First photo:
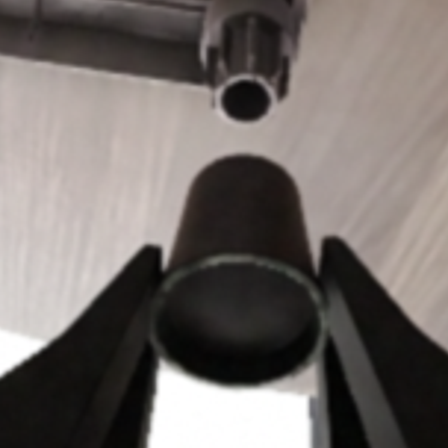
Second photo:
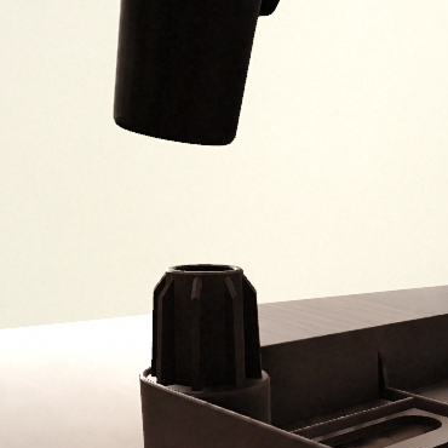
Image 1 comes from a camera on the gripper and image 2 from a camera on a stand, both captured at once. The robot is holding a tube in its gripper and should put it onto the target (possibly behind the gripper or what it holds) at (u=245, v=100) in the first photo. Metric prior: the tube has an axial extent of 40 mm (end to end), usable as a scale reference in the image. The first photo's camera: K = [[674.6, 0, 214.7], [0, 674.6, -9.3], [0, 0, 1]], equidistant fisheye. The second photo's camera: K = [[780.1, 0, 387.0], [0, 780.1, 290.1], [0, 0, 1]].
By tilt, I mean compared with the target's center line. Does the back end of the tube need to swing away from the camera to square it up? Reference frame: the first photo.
Yes
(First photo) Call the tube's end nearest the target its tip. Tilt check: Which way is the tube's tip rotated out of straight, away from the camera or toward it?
The tip is rotated 13° away from the camera.
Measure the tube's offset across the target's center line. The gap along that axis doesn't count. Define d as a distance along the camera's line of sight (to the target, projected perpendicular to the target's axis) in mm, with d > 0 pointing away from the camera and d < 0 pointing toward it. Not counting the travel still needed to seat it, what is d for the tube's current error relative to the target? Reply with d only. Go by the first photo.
7.9
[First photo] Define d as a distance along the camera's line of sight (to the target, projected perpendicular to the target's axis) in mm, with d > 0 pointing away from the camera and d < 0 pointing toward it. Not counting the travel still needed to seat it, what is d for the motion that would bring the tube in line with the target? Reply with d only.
-7.9
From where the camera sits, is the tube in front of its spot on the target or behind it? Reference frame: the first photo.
behind
